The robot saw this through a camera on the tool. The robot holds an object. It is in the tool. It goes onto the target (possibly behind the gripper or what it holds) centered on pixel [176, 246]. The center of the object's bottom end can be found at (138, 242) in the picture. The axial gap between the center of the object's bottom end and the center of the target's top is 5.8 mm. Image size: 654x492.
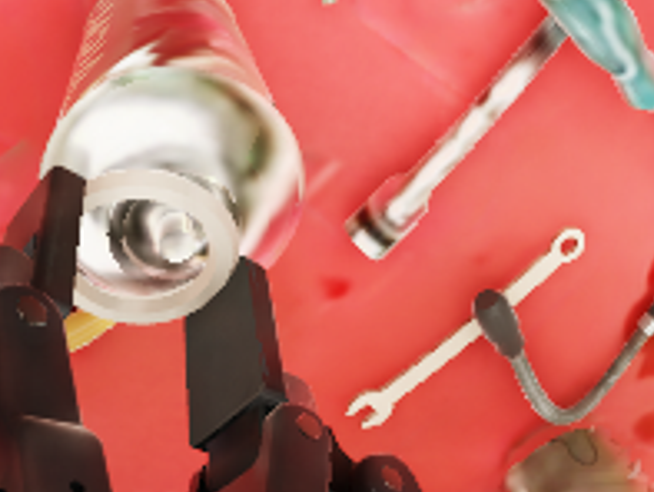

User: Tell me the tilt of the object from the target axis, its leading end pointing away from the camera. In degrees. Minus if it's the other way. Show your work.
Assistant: Leading end at (138, 242)
10 mm back along its center line: (137, 275)
If it were straight, that would be at (138, 266)
The difference has a component of 9.5 px away from the camera
At about 4.32 px/mm, that's 9.5 / 4.32 = 2.2 mm
Its rear end leans asin(2.2 / 10) = 13° that way, so its leading end points towards the camera
Final answer: -13
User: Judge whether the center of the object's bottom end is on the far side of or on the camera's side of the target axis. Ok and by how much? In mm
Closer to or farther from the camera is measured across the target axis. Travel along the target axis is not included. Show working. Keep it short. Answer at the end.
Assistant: Leading end at (138, 242), target at (176, 246)
Gap along the axis ≈ 5.8 mm
Pushed straight on, it lands at (139, 229)
Its miss has a component of 18.6 px towards the camera
Scale that way ≈ 4.06 px/mm
Offset = 18.6 / 4.06 = 4.6 mm
Final answer: Camera's side, 4.6 mm
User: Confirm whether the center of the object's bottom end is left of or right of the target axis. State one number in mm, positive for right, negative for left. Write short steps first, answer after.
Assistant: Leading end at (138, 242), target at (176, 246)
Gap along the axis ≈ 5.8 mm
Pushed straight on, it lands at (139, 229)
Its miss has a component of 36.7 px left
Scale that way ≈ 4.67 px/mm
Offset = 36.7 / 4.67 = 7.9 mm
Final answer: -7.9
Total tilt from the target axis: 13 degrees
